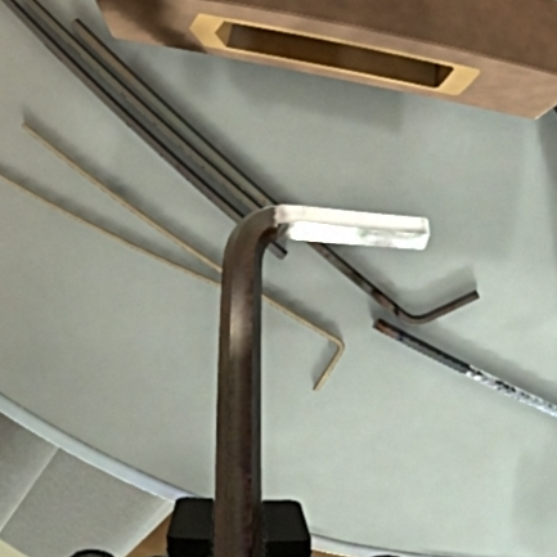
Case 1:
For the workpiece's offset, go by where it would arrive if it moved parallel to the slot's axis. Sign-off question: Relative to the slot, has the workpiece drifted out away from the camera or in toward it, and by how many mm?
Out away from the camera, 23.2 mm
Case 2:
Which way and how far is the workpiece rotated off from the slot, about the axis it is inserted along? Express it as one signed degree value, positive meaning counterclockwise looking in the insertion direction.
-2°
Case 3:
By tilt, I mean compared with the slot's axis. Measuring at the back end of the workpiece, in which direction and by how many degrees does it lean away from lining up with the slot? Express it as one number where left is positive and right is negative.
-10°
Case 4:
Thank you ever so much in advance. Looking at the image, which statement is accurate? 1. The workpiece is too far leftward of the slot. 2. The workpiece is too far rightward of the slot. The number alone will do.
2
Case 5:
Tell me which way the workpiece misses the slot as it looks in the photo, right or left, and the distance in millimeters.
Right, 4.5 millimeters
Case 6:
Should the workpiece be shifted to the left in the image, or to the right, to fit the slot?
It should be shifted to the left.
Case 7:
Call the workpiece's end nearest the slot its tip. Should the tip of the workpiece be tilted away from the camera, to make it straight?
No
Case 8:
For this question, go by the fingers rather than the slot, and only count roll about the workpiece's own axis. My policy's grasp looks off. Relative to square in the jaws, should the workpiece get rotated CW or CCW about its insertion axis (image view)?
CCW
